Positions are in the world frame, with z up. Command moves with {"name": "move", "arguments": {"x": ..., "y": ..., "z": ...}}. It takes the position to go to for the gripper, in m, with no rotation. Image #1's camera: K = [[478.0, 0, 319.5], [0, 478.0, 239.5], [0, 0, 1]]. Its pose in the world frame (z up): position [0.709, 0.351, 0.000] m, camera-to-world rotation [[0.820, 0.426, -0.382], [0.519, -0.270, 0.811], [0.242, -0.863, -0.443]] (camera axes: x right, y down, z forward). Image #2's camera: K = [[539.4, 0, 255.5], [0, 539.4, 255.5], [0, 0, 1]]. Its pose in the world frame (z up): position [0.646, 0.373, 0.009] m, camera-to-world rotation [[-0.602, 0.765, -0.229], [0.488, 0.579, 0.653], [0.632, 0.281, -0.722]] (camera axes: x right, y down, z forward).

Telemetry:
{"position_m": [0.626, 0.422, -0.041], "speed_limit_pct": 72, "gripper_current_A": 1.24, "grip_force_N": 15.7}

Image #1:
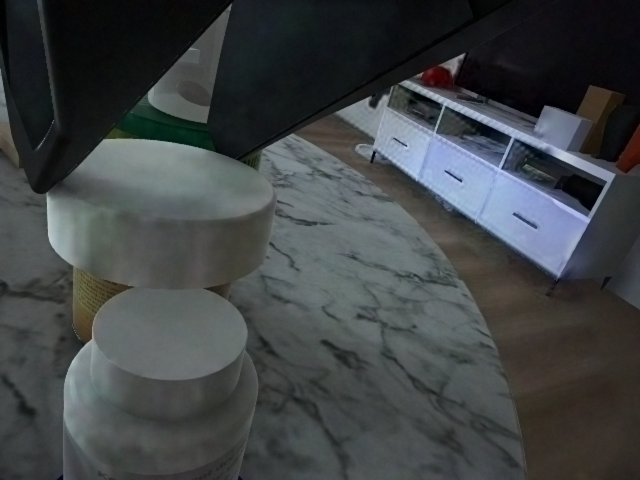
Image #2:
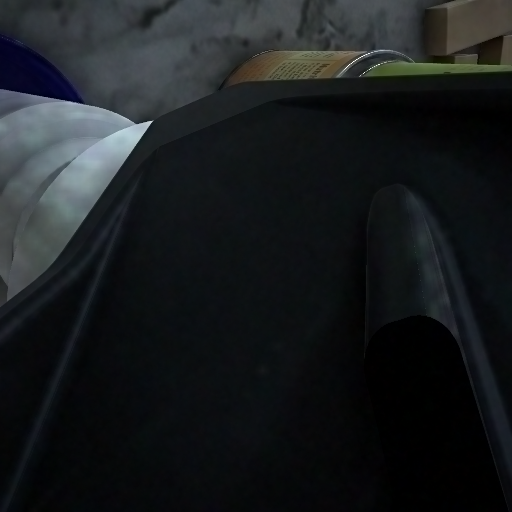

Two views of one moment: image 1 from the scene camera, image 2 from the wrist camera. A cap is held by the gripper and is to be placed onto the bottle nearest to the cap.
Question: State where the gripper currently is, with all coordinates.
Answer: [0.626, 0.422, -0.041]
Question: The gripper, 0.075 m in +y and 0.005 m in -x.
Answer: {"name": "move", "arguments": {"x": 0.621, "y": 0.497, "z": -0.041}}
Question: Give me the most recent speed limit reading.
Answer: 72%
